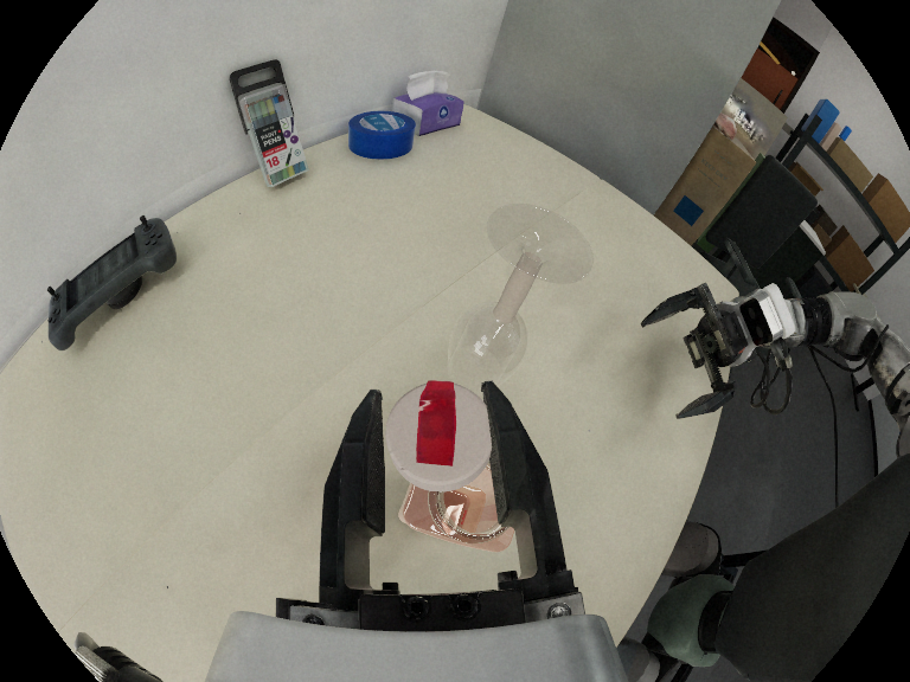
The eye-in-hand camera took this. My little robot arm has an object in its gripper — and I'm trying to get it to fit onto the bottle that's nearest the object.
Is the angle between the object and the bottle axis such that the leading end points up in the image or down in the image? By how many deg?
0°
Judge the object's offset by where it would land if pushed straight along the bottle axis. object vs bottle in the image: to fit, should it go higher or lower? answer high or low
low
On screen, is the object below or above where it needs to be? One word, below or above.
above
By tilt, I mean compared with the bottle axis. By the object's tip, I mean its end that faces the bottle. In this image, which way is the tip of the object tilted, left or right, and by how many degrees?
Right, 10 degrees
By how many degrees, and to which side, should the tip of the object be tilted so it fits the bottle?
10° to the left
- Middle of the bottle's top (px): [482, 496]
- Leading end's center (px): [440, 440]
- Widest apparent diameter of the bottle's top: 84 px
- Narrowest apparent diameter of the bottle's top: 82 px
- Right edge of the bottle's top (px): [523, 495]
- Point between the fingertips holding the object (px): [437, 388]
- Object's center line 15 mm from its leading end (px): [439, 429]
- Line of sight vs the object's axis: 14°
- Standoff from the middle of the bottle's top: 10 mm
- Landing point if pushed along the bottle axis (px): [437, 446]
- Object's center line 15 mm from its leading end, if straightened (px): [447, 429]
